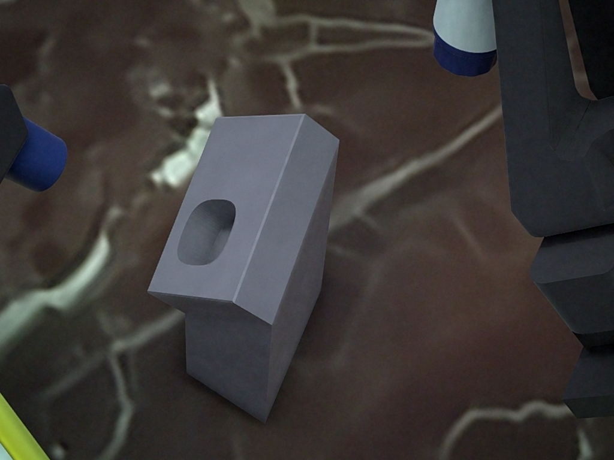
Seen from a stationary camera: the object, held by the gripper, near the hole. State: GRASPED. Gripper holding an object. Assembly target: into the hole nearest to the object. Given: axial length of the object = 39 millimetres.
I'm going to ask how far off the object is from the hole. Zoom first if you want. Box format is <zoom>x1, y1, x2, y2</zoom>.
<zoom>0, 120, 310, 430</zoom>
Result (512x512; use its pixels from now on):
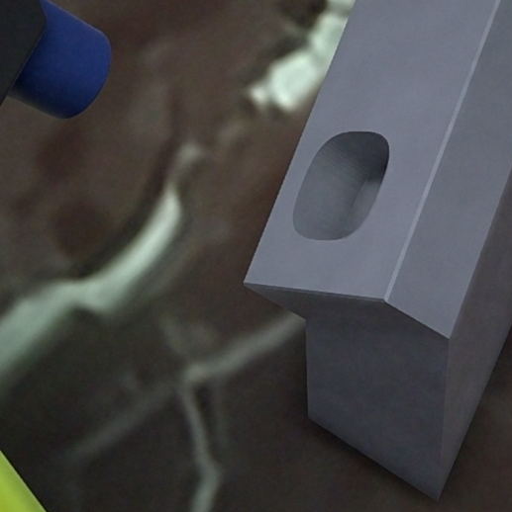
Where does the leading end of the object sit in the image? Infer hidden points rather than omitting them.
(77, 74)
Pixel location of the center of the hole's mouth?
(340, 185)
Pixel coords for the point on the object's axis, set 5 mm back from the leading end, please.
(54, 62)
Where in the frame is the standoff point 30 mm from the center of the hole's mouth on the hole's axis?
(219, 109)
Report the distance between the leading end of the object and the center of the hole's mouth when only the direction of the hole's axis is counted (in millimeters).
56.0
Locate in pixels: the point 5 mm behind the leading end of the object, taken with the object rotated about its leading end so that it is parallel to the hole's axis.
(53, 60)
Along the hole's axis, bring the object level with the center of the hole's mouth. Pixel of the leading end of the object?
(317, 218)
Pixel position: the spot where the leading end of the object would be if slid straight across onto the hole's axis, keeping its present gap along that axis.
(103, 37)
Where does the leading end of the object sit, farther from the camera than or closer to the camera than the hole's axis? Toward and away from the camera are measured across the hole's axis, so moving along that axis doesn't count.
Farther
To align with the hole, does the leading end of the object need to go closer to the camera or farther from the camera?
Closer
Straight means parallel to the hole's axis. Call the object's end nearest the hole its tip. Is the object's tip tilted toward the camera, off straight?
No.
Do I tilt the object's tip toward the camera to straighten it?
Yes.
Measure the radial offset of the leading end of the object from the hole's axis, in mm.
7.3
